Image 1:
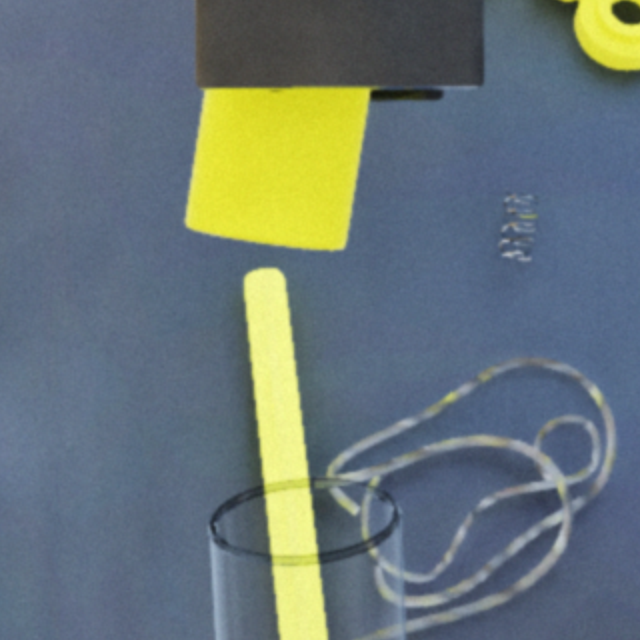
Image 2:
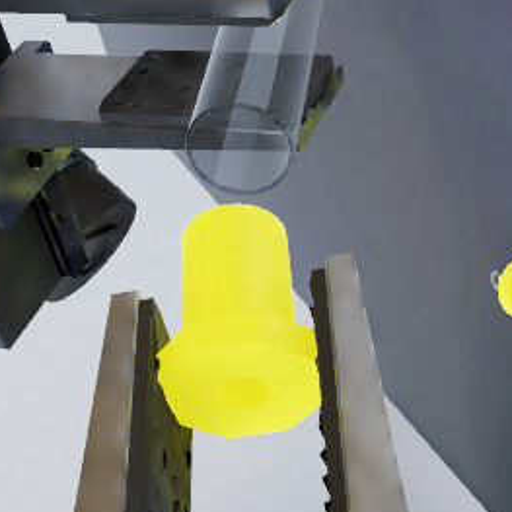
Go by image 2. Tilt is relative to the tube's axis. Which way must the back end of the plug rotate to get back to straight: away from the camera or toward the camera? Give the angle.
Toward the camera, 7°

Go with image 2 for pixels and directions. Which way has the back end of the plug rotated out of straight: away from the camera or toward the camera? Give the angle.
Away from the camera, 7°

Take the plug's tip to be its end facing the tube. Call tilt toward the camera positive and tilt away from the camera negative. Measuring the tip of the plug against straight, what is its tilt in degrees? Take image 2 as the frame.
+7°

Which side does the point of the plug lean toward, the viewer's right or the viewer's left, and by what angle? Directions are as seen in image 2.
The viewer's left, 13°

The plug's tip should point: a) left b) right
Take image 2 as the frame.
b

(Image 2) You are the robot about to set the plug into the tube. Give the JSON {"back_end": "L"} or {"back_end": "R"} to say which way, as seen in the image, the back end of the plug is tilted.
{"back_end": "R"}

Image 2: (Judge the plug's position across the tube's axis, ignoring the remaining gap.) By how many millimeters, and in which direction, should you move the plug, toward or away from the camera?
3.8 mm away from the camera

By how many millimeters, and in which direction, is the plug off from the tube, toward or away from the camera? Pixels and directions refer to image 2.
3.8 mm toward the camera

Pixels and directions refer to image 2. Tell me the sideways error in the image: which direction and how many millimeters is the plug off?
Right, 2.5 mm

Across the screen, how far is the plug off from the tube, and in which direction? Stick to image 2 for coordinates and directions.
2.5 mm to the right
